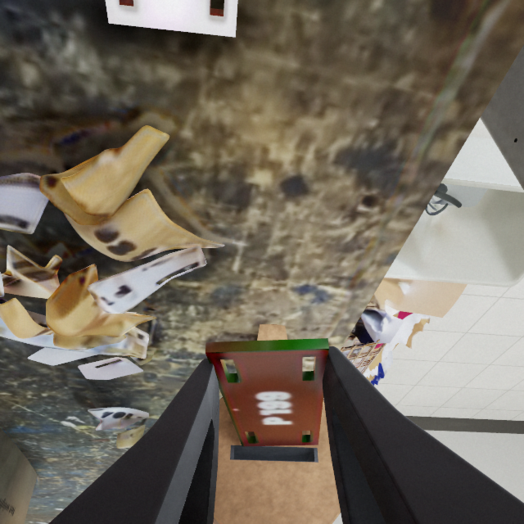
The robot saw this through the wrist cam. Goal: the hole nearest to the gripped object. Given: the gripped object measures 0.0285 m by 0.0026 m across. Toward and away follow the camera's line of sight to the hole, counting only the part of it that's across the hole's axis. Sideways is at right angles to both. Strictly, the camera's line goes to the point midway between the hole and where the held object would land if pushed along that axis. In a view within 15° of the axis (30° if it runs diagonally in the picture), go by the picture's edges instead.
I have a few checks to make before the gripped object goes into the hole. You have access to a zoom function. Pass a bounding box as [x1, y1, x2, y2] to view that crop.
[160, 270, 410, 520]
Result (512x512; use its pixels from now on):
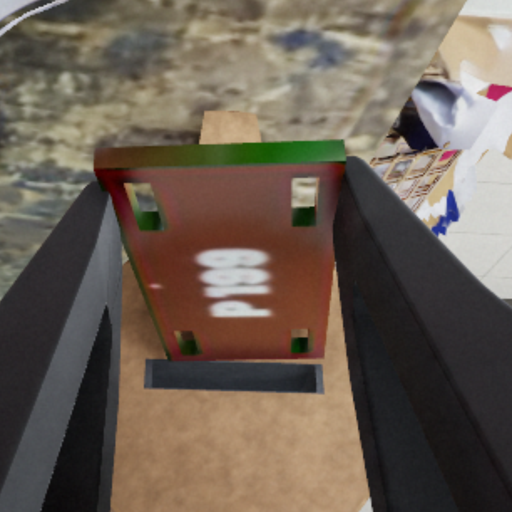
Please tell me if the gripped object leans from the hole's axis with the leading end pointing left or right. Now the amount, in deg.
right, 7 degrees
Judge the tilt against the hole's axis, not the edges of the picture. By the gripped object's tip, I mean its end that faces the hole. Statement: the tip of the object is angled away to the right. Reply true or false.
true
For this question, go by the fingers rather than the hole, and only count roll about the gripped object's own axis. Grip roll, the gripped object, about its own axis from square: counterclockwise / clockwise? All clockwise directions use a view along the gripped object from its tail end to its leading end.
clockwise
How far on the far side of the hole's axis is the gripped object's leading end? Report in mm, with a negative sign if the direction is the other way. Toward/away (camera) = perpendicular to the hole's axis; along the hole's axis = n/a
+2.9
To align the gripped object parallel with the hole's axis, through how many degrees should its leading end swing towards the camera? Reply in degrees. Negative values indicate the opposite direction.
+6
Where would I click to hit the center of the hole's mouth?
(234, 376)
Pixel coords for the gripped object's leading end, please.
(245, 352)
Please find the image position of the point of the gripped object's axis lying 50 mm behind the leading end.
(231, 252)
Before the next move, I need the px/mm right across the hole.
5.5
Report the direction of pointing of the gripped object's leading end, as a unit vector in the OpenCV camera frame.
[0.07, 0.61, 0.79]
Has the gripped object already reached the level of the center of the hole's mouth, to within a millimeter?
no
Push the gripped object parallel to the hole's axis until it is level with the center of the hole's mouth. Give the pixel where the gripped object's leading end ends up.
(242, 362)
